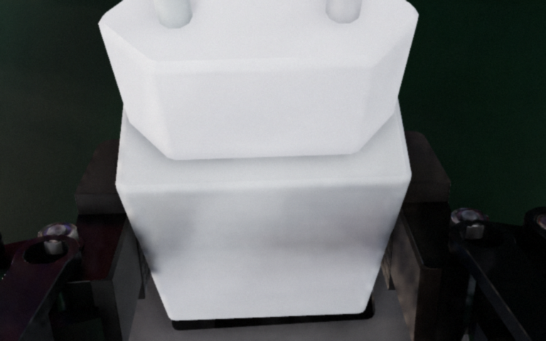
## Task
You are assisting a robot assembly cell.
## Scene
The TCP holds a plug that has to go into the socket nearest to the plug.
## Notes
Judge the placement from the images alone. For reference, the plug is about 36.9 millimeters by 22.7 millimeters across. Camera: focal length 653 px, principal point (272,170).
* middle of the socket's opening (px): (271,263)
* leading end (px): (265,262)
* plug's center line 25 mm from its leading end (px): (263,199)
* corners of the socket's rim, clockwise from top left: (179,215), (364,200), (376,318), (171,331)
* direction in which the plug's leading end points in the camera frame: [0.00, 0.53, 0.85]
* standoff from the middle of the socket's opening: 4.7 mm
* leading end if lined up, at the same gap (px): (267,253)
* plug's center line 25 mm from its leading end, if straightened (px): (241,199)
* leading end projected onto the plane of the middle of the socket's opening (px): (269,272)
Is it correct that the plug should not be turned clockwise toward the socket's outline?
No
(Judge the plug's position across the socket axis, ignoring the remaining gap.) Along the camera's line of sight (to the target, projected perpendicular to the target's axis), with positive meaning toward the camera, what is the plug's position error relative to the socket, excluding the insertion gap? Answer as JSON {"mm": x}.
{"mm": 1.6}
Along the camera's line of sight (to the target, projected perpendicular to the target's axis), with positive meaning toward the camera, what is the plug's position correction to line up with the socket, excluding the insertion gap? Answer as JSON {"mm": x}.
{"mm": -1.6}
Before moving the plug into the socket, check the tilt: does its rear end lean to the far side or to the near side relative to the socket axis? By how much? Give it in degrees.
near side, 3 degrees
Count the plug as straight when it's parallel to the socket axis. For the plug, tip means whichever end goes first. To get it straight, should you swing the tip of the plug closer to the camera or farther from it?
closer
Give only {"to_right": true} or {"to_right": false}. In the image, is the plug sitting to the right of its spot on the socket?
{"to_right": false}
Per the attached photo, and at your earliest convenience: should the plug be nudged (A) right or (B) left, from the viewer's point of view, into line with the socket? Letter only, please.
A
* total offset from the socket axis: 1.8 mm
